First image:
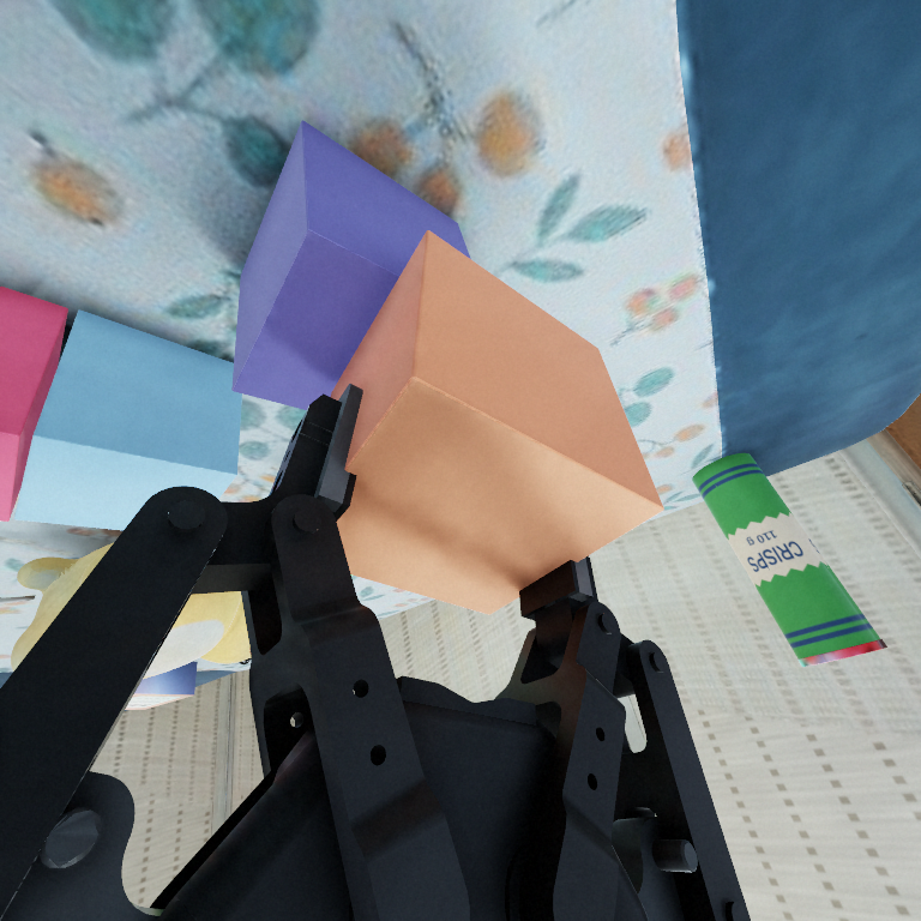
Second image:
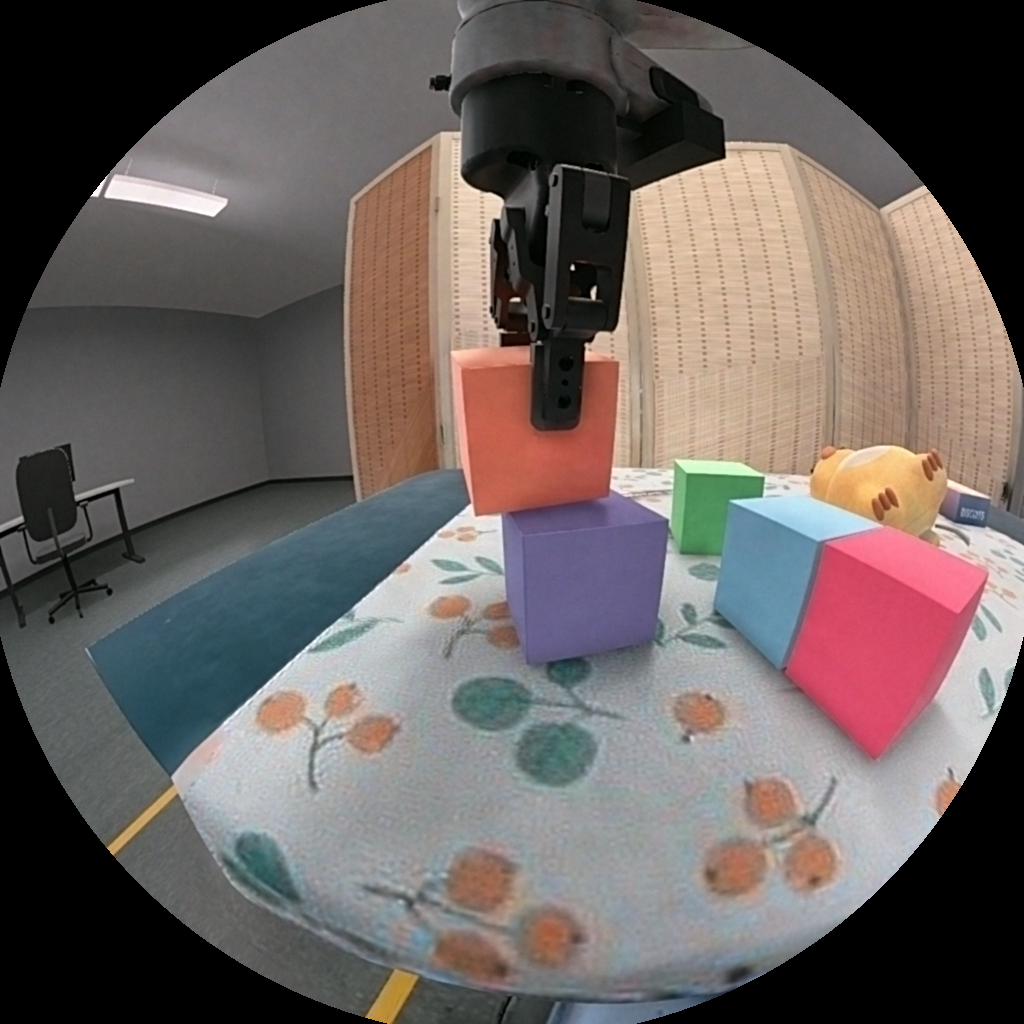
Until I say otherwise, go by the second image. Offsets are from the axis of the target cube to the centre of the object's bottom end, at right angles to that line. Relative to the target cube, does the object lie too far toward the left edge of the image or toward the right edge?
It lies too far toward the left edge.

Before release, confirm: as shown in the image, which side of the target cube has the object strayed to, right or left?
Left

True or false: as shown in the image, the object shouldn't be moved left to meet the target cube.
True

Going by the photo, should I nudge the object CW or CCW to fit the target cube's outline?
Nudge it 3° CW.

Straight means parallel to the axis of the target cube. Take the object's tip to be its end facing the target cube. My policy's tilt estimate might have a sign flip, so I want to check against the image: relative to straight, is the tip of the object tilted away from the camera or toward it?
The tip is tilted away from the camera.

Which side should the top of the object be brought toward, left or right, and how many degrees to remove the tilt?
Left, 2°

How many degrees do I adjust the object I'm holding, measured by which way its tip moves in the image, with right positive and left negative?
2°

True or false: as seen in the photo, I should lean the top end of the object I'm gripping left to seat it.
True

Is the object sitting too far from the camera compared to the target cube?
Yes
